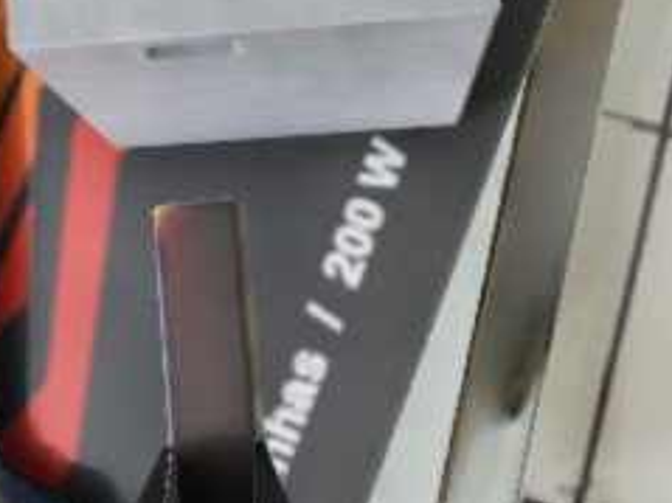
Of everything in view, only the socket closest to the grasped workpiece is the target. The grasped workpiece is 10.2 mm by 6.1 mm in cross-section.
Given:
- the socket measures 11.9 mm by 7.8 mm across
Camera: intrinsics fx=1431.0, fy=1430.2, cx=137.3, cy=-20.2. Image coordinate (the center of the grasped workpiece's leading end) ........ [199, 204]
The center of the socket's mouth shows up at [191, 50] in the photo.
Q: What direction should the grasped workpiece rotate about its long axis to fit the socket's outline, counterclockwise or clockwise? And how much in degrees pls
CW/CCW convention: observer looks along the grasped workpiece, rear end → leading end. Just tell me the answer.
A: Clockwise, 7°
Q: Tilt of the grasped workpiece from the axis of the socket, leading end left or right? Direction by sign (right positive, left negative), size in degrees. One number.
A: -1
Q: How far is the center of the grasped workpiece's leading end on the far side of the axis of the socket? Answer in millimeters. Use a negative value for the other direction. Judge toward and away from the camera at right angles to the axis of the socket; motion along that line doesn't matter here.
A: 0
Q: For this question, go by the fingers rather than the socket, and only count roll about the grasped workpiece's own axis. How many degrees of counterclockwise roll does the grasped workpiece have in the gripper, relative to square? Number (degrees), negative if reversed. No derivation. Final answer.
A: 8
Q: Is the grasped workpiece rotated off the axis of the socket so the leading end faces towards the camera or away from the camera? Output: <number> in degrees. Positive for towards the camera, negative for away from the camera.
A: 0
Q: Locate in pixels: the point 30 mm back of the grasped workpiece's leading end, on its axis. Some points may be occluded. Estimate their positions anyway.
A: [220, 467]
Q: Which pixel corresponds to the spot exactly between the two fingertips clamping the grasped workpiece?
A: [217, 441]
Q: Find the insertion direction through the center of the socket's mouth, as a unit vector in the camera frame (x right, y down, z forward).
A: [-0.05, -0.96, 0.27]
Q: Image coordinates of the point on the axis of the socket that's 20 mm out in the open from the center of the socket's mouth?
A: [201, 213]
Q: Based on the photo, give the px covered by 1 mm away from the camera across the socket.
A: 1.8
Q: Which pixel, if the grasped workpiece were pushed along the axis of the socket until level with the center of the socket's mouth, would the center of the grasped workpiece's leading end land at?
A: [190, 51]
